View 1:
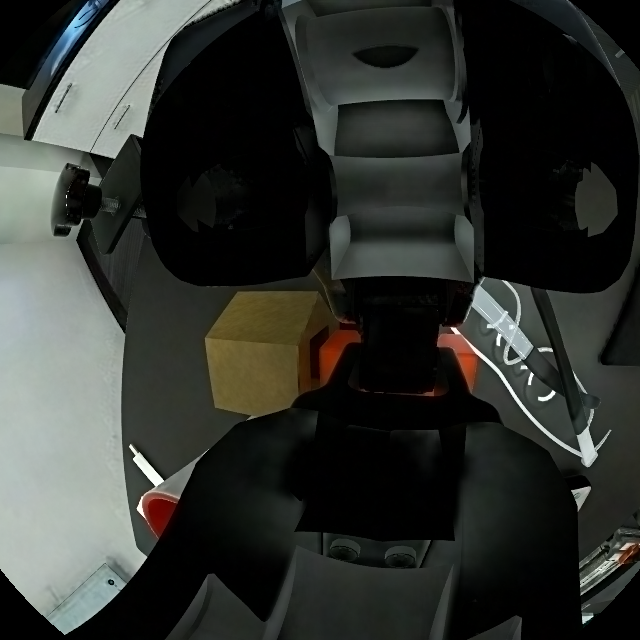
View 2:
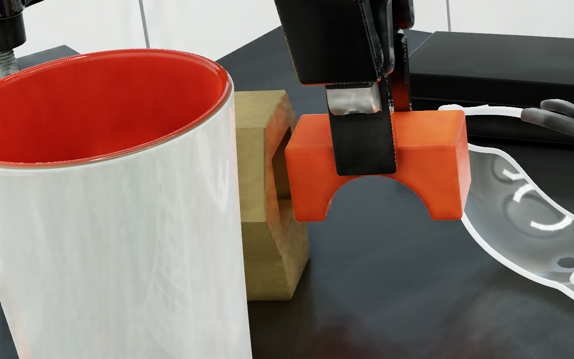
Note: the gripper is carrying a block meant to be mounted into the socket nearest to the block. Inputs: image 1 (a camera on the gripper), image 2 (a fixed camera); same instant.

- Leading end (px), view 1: [328, 368]
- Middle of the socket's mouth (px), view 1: [320, 362]
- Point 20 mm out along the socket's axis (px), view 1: [363, 365]
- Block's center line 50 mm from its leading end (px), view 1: [441, 375]
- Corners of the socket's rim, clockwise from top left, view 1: [309, 339], [328, 324], [329, 379], [311, 406]
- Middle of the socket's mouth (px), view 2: [286, 179]
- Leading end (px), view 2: [297, 167]
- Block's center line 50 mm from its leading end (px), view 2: [432, 164]
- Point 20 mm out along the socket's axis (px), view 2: [339, 178]
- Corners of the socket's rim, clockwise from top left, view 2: [290, 124], [300, 198], [282, 236], [271, 159]
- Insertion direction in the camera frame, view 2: [-0.97, 0.02, 0.26]
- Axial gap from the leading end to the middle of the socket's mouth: 5.1 mm
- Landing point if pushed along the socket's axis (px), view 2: [284, 168]
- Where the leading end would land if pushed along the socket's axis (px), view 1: [317, 367]
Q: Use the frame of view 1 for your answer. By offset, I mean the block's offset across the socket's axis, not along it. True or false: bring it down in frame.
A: False
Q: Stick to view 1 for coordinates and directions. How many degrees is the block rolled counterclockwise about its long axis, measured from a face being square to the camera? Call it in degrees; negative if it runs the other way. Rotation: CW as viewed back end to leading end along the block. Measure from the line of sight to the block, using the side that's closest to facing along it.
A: 23.3
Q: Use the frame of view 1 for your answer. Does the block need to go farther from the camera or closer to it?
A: Farther from the camera, by 4.5 mm.
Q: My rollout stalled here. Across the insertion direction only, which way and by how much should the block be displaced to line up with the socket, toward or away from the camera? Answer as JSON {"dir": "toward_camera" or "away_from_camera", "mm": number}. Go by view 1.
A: {"dir": "away_from_camera", "mm": 4.5}
